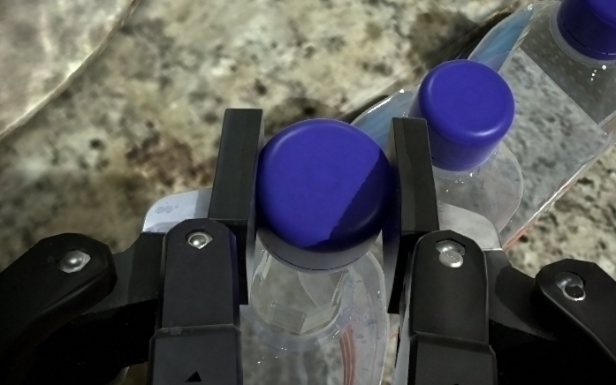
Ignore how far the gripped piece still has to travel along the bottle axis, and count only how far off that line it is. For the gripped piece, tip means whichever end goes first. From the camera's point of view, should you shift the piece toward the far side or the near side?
The near side

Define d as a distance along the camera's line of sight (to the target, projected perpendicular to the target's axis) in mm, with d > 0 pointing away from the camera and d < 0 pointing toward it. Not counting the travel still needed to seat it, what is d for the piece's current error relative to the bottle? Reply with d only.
5.6

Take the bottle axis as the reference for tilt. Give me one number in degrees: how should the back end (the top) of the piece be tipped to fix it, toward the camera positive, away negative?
-3.3°

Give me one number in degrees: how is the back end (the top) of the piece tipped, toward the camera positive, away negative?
+3.3°
